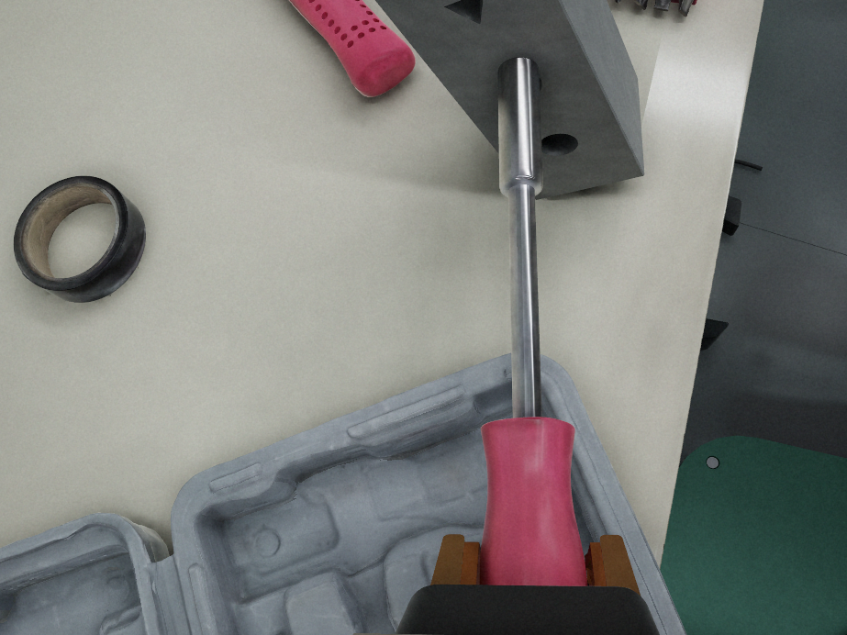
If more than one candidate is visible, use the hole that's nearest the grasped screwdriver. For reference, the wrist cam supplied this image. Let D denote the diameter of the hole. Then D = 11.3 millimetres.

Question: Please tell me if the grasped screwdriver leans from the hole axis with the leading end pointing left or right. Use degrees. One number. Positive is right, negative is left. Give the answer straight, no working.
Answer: -0.8

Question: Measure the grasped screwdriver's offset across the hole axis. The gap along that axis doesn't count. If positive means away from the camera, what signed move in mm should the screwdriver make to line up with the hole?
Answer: +6 mm

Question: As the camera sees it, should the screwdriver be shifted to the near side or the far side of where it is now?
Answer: the far side

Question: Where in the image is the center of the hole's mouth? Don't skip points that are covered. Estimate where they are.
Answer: (519, 85)

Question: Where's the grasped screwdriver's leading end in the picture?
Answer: (518, 70)

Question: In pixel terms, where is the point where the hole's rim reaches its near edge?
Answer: (519, 71)

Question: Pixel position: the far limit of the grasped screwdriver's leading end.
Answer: (518, 83)

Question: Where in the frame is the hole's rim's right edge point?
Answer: (542, 84)

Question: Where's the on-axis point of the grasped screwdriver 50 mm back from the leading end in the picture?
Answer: (523, 255)

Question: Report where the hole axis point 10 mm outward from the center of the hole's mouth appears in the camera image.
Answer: (520, 119)

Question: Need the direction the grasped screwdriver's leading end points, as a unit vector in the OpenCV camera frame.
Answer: [0.01, -0.95, 0.30]

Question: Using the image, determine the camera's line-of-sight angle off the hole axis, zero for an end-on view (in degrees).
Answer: 52.7°

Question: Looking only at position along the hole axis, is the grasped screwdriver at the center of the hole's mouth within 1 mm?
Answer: yes

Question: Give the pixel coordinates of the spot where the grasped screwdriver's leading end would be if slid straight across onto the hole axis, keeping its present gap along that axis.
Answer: (519, 86)

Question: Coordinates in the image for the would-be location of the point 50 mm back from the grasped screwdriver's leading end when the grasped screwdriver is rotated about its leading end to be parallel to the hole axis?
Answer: (520, 256)
